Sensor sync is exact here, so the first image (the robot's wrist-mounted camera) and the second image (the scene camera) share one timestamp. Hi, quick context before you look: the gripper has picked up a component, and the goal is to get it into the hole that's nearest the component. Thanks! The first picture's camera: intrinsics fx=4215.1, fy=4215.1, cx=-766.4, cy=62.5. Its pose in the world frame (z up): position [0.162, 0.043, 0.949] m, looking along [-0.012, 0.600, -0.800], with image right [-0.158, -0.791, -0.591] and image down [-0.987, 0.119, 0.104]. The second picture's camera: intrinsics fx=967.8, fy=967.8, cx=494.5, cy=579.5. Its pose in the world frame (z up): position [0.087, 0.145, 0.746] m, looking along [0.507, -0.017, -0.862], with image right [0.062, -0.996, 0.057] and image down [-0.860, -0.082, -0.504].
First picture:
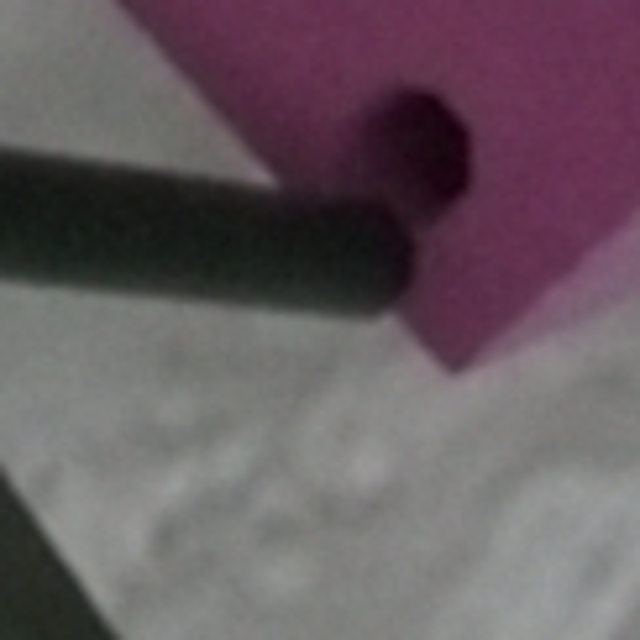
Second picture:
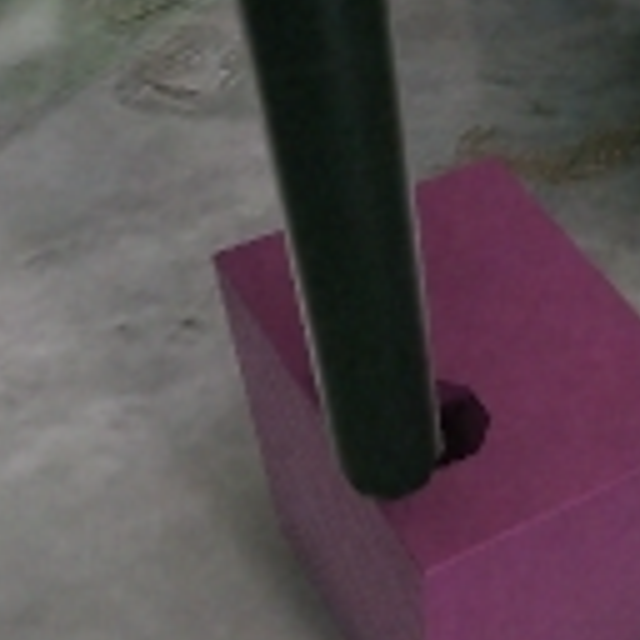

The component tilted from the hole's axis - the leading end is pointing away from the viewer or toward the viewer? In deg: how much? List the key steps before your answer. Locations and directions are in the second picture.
Leading end at (391, 475)
30 mm back along its center line: (327, 82)
If it were straight, that would be at (372, 143)
The difference has a component of 76.0 px away from the viewer
At about 11.07 px/mm, that's 76.0 / 11.07 = 6.9 mm
Its back end leans asin(6.9 / 30) = 13° that way, so its leading end points toward the viewer
Answer: toward, 13°
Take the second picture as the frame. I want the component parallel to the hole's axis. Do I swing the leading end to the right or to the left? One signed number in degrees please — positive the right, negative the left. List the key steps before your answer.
Leading end at (391, 475)
30 mm back along its center line: (327, 82)
If it were straight, that would be at (372, 143)
The difference has a component of 47.6 px to the left
At about 17.96 px/mm, that's 47.6 / 17.96 = 2.7 mm
Its back end leans asin(2.7 / 30) = 5° that way, so its leading end points to the right
Answer: -5
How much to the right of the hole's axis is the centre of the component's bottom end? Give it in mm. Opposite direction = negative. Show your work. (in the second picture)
Leading end at (391, 475), hole at (433, 421)
Gap along the axis ≈ 1.0 mm
Pushed straight in, it lands at (392, 482)
Its miss has a component of 42.5 px to the left
Scale that way ≈ 12.02 px/mm
Offset = 42.5 / 12.02 = 3.5 mm
Answer: -3.5
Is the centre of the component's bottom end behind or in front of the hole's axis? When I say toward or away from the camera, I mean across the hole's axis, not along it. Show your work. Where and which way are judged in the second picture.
The second picture: leading end at (391, 475), hole at (433, 421)
The first picture: leading end at (374, 262), hole at (404, 156)
Let g be the gap along the axis, d the offset away from the second picture's camera, and s the offset to the right in the second picture
s ≈ -3.5 mm
In the second picture it looks -4.3 mm out along the axis: 0.64 g + 0.77 d + 0.03 s = -4.3
In the first picture it looks 6.0 mm across the axis (down is positive): -1.0 d + 0.07 s = 6.0
Solving: g = 1.0 mm, d = -6.2 mm
Answer: in front
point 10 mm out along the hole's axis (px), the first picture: (346, 175)
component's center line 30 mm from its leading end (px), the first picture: (125, 230)
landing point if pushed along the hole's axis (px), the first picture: (380, 260)
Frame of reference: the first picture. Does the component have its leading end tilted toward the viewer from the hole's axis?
yes
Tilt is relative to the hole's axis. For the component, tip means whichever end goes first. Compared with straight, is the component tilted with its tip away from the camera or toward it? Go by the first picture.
It's tilted with its tip toward the camera.
